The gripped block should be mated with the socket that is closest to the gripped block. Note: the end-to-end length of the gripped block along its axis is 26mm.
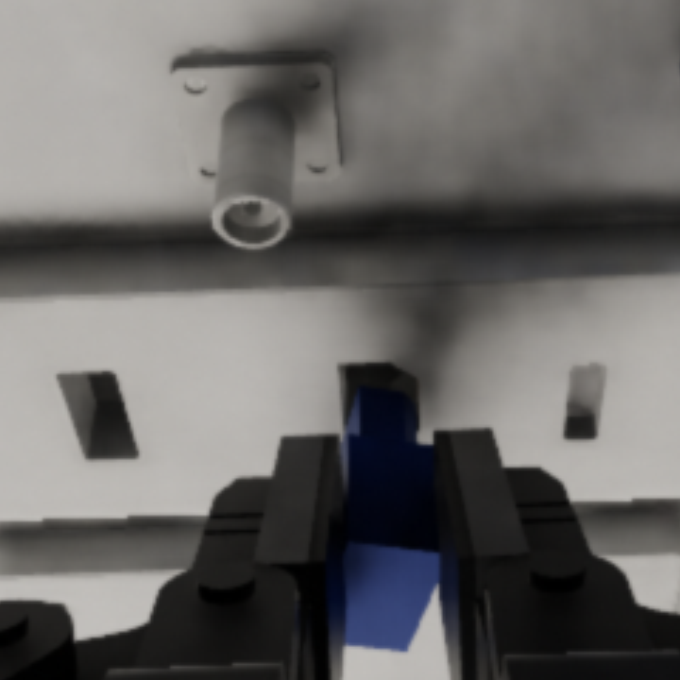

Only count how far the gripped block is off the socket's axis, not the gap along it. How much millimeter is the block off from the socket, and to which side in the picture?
1 mm to the left
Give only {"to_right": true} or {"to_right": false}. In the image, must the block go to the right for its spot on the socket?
{"to_right": true}
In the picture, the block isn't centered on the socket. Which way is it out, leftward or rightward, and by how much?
Leftward, 1 mm
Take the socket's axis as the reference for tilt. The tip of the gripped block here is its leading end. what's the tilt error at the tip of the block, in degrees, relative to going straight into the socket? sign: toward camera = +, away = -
-5°
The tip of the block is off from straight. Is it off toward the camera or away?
away
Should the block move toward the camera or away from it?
toward
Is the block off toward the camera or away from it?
away
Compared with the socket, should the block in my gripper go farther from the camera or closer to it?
It should go closer to the camera.
